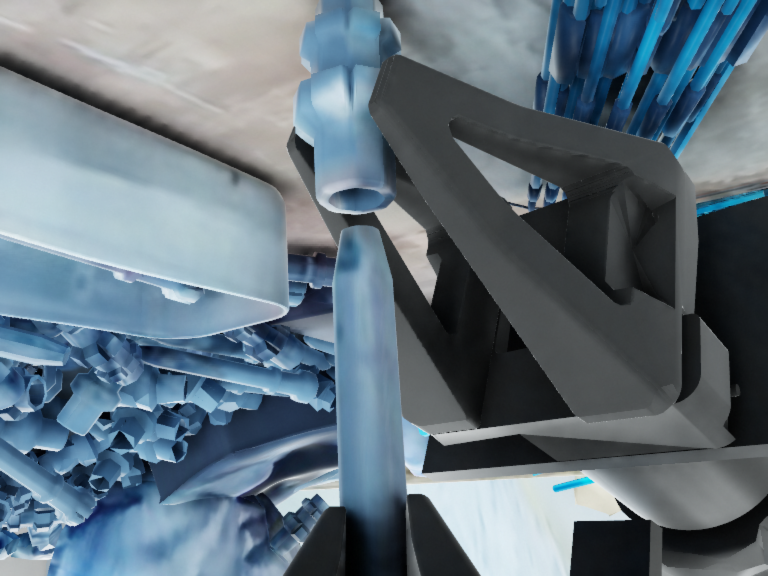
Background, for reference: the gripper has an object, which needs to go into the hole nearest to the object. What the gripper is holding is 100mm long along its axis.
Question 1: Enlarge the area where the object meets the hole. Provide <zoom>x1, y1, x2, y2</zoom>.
<zoom>150, 20, 580, 450</zoom>
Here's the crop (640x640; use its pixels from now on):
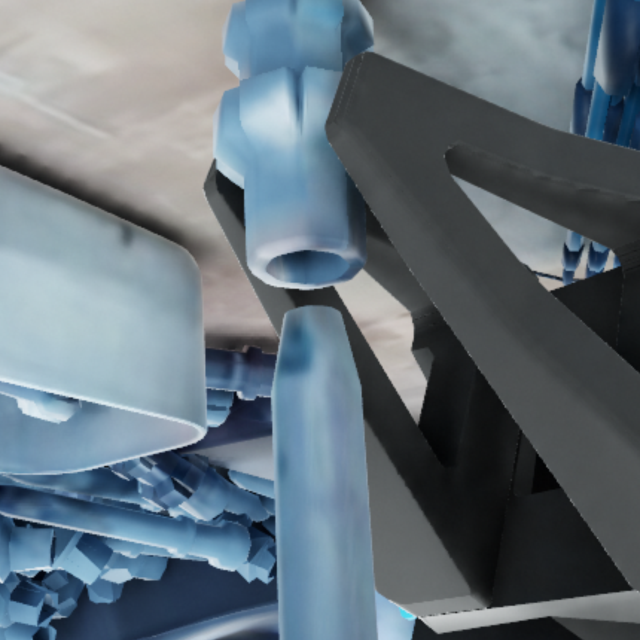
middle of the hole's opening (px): [307, 267]
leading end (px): [312, 315]
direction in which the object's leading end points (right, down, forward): [-0.06, -0.96, 0.28]
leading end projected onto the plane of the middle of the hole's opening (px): [308, 243]
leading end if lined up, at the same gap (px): [310, 336]
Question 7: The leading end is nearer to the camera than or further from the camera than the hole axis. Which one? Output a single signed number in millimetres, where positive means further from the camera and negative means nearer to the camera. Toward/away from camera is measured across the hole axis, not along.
-7
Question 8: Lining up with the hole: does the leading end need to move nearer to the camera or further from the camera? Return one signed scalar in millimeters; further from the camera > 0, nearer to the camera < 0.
+7
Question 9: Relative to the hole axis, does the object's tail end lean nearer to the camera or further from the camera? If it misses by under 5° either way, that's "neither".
neither
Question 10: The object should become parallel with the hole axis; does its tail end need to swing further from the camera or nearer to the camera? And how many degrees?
0°
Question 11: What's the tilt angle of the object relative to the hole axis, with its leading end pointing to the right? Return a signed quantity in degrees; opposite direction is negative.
0
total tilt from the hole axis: 0°
